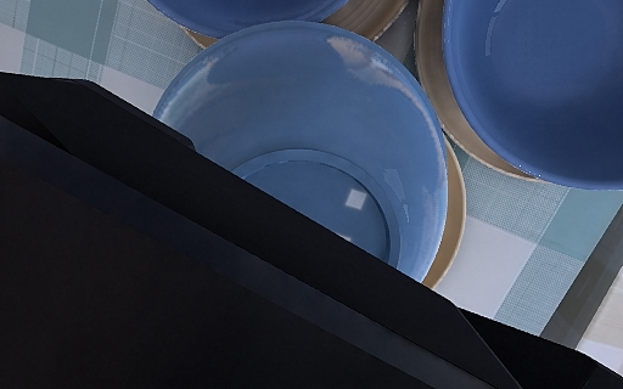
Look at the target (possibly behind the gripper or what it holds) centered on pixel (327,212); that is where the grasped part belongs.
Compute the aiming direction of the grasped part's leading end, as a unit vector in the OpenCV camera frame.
[-0.04, -0.28, 0.96]
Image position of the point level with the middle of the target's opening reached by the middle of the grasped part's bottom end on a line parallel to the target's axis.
(313, 166)
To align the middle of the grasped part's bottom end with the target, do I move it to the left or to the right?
Right
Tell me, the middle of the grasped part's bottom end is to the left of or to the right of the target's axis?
Left
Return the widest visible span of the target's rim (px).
259
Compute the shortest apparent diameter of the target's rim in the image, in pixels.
247
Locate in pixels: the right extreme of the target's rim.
(463, 218)
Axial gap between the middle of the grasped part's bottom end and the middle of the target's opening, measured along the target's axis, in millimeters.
Hard to tell at this size: probably 55 to 85 mm. A closer look would help.
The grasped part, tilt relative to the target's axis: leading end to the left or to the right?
Left
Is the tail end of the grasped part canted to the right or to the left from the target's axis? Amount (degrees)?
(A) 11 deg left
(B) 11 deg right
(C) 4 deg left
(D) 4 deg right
B
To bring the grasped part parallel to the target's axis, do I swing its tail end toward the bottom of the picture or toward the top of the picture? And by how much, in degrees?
3 deg up
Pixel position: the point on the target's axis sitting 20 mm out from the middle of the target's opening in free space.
(324, 220)
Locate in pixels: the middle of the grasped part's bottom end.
(297, 185)
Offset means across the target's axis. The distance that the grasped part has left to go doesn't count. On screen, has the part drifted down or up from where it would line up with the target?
Up
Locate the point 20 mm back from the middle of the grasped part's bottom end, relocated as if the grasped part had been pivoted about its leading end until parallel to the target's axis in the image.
(289, 193)
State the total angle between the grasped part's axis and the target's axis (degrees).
11
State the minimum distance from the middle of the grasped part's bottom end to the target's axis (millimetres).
36
